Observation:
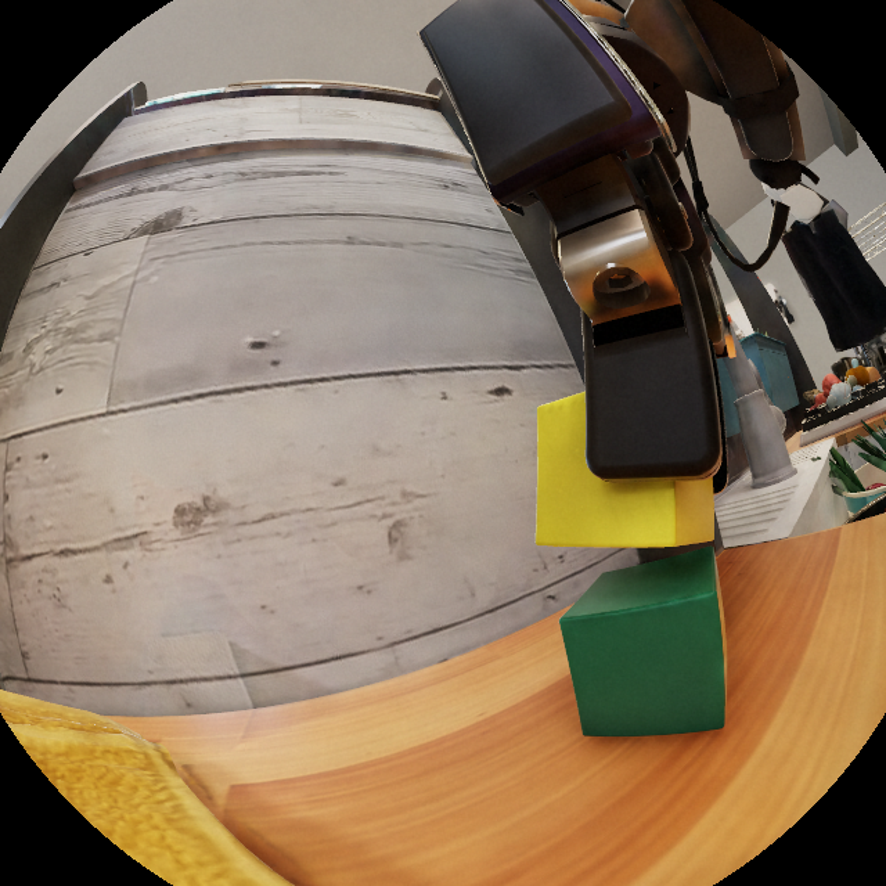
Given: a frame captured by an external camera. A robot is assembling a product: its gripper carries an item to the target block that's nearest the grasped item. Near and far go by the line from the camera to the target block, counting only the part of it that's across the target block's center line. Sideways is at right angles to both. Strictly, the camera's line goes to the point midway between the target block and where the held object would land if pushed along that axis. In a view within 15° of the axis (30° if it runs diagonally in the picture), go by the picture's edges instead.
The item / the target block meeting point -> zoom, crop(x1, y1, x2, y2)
crop(500, 430, 790, 720)
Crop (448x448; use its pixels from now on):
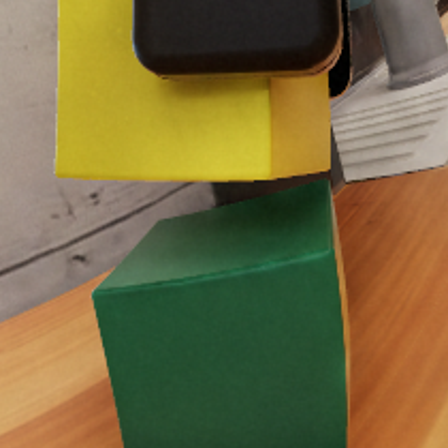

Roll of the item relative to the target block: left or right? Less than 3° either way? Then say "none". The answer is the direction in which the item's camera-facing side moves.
Left

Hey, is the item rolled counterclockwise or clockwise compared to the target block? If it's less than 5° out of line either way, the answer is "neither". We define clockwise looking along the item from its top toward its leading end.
Clockwise

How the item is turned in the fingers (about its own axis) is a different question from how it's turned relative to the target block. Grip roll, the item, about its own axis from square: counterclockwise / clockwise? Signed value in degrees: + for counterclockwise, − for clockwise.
-9

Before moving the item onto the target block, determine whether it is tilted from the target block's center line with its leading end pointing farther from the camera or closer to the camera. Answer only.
Closer

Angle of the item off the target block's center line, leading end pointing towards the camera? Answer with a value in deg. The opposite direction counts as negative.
10

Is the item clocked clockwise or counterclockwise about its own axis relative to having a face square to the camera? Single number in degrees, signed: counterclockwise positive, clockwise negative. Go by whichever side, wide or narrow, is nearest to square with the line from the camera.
-26

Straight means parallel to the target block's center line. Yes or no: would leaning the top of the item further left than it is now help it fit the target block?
yes

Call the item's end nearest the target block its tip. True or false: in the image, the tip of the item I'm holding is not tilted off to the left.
False
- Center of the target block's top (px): [226, 232]
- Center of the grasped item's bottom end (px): [203, 177]
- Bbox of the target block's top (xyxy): [86, 175, 335, 292]
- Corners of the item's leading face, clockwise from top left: [51, 178], [164, 175], [331, 170], [269, 180]
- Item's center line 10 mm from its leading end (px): [204, 102]
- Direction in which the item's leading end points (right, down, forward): [-0.06, 0.97, -0.25]
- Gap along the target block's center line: 8 mm
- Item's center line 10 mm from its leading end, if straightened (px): [185, 105]
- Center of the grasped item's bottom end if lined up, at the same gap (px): [213, 175]
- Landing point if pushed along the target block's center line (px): [216, 232]
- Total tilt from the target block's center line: 18°
